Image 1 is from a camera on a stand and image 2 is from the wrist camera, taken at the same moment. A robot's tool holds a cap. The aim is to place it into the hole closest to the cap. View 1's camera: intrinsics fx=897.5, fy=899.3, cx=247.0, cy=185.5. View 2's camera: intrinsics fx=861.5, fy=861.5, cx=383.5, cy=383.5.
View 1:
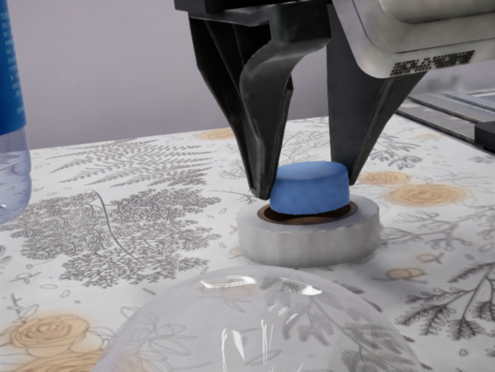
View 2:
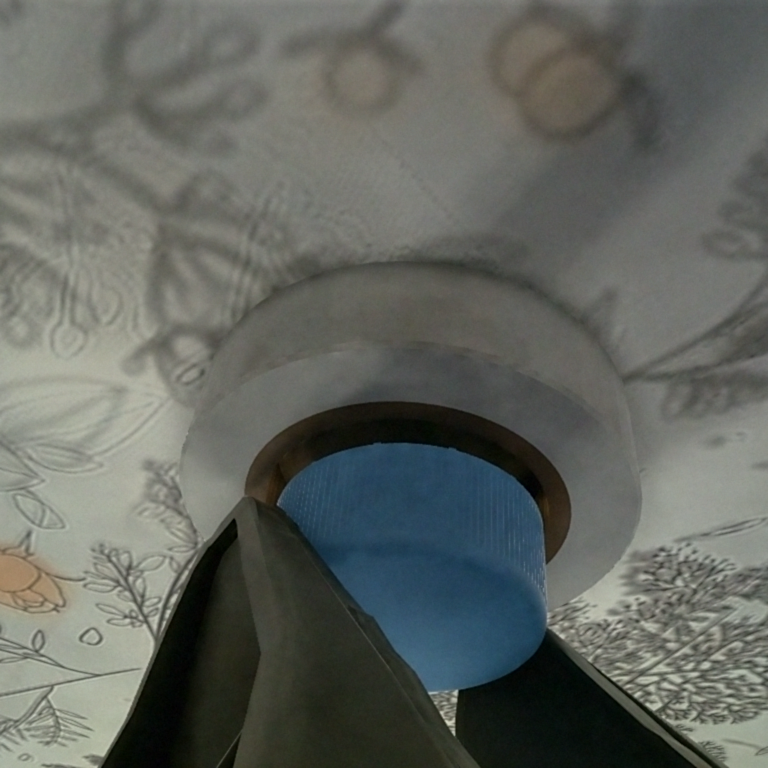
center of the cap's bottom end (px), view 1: (310,203)
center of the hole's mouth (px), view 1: (307,210)
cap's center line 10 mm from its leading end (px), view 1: (307,179)
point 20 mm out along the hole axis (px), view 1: (304,162)
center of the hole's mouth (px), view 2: (405,516)
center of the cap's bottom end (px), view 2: (407,528)
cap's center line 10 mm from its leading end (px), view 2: (403,600)
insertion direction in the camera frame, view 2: [0.09, -0.69, 0.72]
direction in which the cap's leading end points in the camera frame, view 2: [0.07, -0.71, 0.70]
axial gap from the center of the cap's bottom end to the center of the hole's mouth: 3 mm
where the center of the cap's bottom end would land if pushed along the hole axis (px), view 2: (409,506)
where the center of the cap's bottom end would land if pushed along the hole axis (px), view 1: (310,210)

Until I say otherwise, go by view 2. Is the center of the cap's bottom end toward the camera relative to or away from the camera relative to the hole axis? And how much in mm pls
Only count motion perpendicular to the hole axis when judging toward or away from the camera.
2 mm toward

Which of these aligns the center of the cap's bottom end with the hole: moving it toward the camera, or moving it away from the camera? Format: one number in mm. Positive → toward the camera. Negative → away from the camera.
-2

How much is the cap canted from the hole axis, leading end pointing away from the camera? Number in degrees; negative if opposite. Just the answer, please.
-1

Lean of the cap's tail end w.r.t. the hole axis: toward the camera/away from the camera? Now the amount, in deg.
1° away

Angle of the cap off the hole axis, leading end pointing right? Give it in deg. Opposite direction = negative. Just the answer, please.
-1

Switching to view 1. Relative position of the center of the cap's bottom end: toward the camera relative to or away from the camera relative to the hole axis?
toward
